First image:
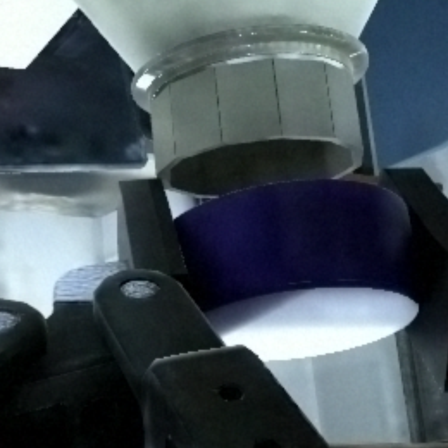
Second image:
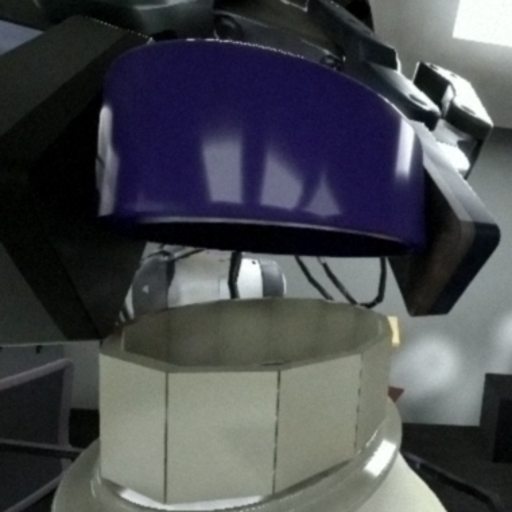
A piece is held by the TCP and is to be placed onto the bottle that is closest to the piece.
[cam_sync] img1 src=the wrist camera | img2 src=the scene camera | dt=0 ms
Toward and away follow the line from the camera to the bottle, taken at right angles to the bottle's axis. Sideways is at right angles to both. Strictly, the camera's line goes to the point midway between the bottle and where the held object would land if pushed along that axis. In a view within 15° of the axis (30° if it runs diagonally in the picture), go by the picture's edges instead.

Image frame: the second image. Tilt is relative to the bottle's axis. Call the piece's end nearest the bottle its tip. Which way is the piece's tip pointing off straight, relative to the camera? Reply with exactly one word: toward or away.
toward

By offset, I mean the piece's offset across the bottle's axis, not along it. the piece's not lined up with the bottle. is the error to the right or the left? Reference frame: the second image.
to the right

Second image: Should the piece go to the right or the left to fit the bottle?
It should go to the left.

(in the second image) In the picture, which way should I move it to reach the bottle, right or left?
left

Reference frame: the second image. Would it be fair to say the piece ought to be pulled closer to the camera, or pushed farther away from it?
pulled
